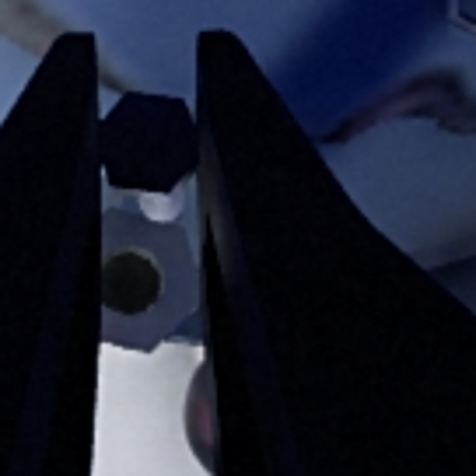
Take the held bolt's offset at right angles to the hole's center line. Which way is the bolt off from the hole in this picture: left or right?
right

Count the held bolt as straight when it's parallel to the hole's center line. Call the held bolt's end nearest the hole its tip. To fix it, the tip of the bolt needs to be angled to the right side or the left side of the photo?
It needs to be angled to the left side.

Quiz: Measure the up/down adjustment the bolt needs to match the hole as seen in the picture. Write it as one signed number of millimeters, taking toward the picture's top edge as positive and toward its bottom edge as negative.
-8.4 mm

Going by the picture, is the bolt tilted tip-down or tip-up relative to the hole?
tip-down

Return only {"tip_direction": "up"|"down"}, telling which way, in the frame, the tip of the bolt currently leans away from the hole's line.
{"tip_direction": "down"}

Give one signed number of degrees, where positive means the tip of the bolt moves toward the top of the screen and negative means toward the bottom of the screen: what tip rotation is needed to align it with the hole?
4.6
